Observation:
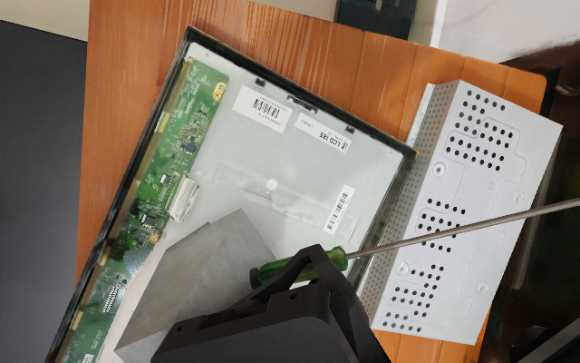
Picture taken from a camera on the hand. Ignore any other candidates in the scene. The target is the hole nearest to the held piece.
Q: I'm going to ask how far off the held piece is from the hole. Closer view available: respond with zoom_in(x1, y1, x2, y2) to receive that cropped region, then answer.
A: zoom_in(210, 220, 310, 320)
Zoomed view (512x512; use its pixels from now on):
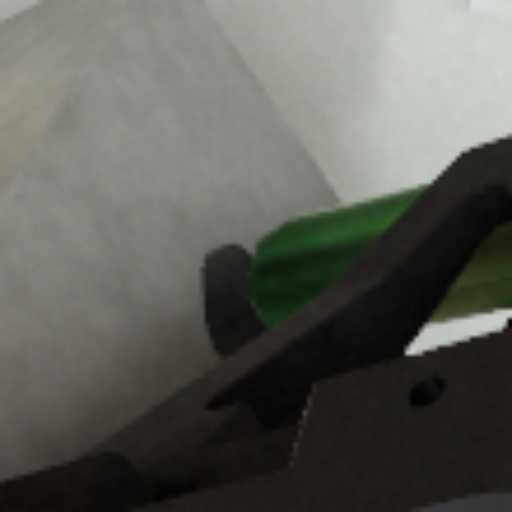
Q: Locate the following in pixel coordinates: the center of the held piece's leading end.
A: (265, 291)
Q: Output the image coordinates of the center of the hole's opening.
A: (247, 318)
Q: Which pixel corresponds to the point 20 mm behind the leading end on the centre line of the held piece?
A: (391, 261)
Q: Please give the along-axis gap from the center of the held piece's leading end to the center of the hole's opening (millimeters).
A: 2.3
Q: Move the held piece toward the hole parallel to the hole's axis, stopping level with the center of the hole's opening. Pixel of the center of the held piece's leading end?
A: (251, 297)
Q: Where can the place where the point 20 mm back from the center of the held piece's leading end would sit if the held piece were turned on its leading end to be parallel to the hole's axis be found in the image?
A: (388, 238)
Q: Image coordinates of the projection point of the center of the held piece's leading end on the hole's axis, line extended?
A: (261, 313)
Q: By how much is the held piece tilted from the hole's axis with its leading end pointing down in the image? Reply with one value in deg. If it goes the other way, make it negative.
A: -8
